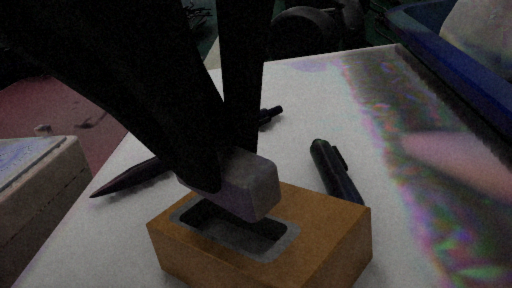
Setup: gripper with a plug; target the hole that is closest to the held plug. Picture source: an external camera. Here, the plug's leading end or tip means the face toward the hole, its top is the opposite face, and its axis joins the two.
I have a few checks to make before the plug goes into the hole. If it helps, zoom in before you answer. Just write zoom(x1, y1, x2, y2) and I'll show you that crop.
zoom(170, 88, 370, 288)
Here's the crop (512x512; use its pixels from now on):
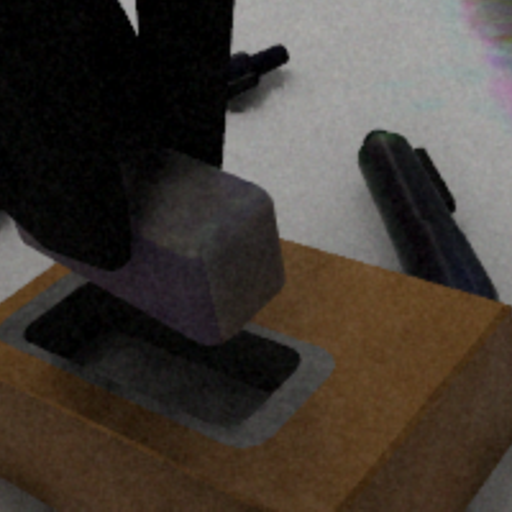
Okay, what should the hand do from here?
Swing the plug's top 9 degrees to the far side, pivoting on its leading end. Roll it 4 degrees counterclockwise, as seen from its top. Move the plug 2 mm left and 4 mm to the near side. Then guide it straight in.
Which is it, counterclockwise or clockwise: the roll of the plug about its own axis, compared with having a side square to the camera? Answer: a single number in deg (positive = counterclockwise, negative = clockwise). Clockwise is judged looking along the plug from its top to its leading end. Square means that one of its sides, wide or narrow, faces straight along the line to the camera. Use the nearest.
35
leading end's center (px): x=149, y=265
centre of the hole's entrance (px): x=155, y=344
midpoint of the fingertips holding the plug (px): x=137, y=211
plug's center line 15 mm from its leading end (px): x=125, y=177
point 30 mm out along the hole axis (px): x=107, y=144
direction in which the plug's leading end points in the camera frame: [0.16, 0.79, 0.59]
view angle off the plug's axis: 48 degrees
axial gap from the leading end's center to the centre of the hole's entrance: 9 mm
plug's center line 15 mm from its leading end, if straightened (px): x=126, y=166
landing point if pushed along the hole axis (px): x=162, y=323
